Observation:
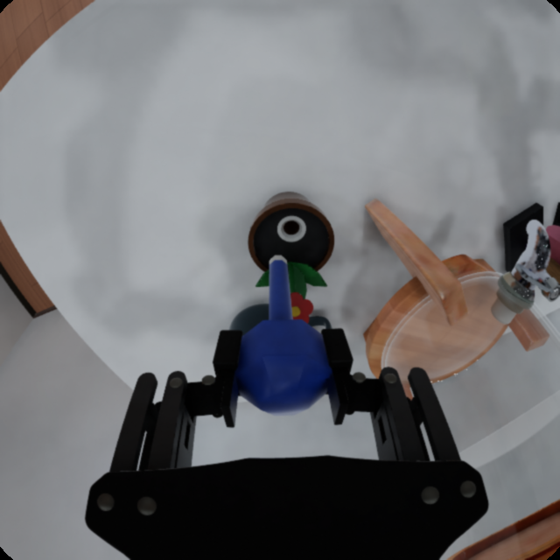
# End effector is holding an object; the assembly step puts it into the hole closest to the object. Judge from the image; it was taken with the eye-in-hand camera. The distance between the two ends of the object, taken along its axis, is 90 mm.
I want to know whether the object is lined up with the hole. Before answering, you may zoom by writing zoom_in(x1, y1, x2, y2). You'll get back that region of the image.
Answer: zoom_in(230, 190, 370, 330)
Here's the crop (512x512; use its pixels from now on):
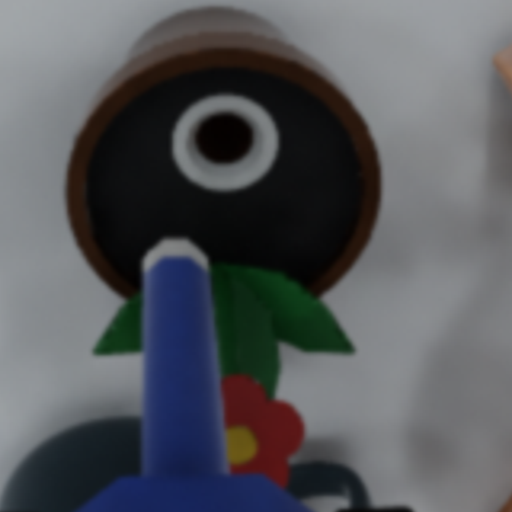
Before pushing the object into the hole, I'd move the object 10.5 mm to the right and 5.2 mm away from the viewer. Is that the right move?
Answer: Yes. It's already straight, so go ahead.
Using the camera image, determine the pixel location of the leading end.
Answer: [175, 261]
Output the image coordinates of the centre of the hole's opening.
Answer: [225, 143]
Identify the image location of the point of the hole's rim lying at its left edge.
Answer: [189, 146]
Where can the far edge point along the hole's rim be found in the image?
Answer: [227, 175]
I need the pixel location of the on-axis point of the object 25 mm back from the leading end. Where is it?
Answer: [179, 355]
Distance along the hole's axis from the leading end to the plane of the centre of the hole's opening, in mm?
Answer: 53.9 mm
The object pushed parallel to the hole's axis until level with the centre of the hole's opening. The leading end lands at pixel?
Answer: [172, 124]
